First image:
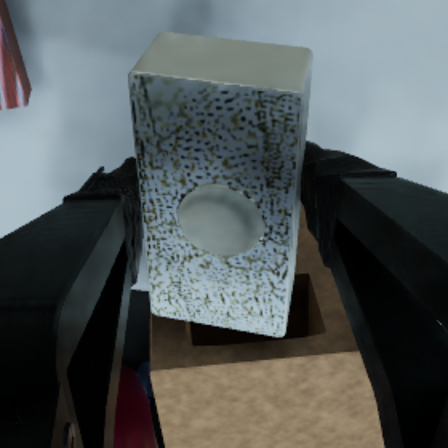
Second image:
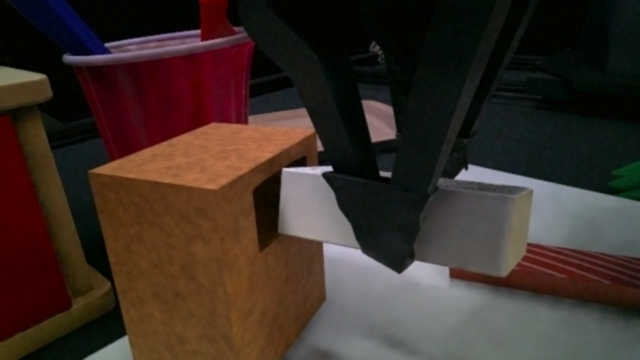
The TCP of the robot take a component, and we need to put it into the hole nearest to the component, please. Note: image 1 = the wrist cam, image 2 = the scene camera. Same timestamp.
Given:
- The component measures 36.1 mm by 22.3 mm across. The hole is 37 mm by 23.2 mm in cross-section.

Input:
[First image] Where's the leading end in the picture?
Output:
(224, 297)
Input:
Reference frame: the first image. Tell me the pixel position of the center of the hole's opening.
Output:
(251, 308)
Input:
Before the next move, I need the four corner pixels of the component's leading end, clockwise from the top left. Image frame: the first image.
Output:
(172, 260), (293, 279), (284, 339), (150, 315)
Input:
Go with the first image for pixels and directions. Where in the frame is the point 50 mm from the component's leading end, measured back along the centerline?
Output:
(223, 146)
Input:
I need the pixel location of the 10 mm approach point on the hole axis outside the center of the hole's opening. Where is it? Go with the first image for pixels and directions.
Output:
(249, 283)
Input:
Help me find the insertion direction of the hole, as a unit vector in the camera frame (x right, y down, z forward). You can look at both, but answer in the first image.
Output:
[0.11, 0.83, 0.55]
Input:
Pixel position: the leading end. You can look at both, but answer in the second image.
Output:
(305, 196)
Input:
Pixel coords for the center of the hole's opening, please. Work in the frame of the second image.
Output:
(284, 199)
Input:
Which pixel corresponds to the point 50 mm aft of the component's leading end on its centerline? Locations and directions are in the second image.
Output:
(444, 217)
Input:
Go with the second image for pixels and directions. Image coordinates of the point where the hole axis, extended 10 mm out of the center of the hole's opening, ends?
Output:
(310, 203)
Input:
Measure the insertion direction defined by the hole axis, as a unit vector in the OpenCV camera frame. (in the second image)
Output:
[-0.90, -0.11, 0.42]
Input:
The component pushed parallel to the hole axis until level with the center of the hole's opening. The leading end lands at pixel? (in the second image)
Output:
(294, 195)
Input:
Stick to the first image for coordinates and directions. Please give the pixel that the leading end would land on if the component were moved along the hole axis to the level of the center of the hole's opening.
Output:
(225, 308)
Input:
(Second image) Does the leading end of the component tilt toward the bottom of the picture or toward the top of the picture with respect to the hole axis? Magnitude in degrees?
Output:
Up, 0.6°
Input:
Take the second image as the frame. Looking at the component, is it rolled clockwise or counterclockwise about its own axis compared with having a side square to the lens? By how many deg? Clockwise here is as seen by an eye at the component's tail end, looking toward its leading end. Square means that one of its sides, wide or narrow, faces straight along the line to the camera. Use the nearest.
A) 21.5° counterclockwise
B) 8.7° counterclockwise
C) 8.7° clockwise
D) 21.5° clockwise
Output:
B
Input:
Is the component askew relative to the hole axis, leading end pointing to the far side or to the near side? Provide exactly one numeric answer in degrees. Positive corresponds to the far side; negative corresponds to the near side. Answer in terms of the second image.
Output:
+3.6
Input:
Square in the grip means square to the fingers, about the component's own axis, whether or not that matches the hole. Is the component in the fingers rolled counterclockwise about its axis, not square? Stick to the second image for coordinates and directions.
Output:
No
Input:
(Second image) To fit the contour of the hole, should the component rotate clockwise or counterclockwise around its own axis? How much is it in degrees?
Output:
Counterclockwise, 17.0°
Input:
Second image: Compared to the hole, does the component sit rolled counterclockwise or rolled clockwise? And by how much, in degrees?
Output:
Clockwise, 17.0°
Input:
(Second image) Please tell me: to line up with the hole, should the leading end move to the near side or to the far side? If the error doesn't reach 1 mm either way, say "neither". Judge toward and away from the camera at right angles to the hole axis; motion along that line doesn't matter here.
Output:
Near side
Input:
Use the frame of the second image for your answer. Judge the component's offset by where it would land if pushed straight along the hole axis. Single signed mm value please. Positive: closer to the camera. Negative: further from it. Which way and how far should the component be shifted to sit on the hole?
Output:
6.9
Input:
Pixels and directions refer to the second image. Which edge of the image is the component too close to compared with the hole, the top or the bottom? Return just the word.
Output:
top
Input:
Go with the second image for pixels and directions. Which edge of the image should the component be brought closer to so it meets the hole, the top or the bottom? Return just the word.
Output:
bottom
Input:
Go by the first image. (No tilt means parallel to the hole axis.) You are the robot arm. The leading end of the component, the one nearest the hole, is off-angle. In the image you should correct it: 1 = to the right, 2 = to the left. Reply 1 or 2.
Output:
1
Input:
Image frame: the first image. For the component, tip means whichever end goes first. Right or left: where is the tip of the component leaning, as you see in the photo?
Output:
left
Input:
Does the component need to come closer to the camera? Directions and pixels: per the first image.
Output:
Yes.
